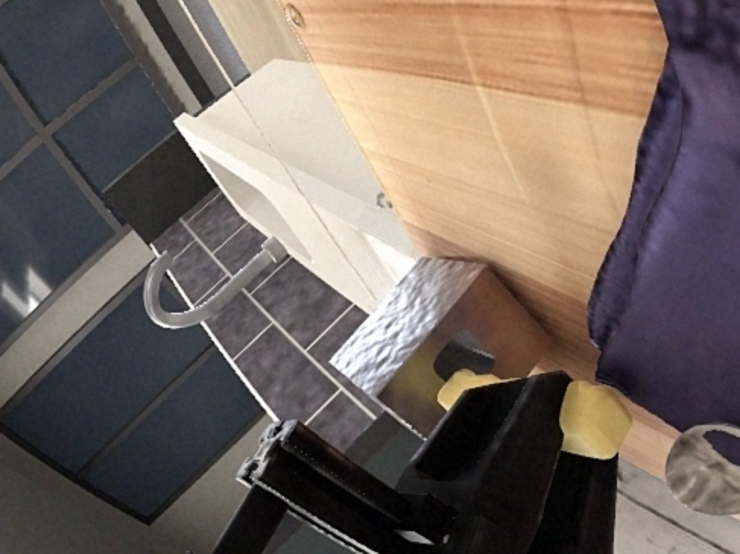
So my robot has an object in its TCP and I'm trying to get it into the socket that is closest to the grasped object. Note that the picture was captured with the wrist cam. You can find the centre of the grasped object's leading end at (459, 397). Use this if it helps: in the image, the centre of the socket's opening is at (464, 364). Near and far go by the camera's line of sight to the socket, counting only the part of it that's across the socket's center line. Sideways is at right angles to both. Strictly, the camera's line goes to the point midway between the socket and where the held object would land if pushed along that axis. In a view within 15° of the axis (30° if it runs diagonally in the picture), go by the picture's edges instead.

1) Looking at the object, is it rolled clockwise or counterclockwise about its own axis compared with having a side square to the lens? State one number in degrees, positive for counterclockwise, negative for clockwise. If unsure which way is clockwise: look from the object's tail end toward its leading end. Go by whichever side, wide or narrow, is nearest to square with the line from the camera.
-28

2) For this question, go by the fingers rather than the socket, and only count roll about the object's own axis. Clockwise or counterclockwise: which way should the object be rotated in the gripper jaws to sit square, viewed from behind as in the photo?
Counterclockwise

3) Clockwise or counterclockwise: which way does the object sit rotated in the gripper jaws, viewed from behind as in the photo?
Clockwise

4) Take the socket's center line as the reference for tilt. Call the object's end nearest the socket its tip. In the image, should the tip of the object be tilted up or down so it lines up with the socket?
up

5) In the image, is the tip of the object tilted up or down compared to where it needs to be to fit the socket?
down

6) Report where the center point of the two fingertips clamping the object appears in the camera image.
(548, 403)

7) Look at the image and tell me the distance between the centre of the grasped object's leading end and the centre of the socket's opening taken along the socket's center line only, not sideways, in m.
0.0033 m

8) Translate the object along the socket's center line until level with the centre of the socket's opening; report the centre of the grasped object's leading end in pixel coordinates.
(453, 393)

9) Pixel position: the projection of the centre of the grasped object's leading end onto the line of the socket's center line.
(470, 366)

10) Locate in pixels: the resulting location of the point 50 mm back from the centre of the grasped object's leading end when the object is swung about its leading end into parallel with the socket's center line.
(585, 459)

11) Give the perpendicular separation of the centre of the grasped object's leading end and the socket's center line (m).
0.0089 m
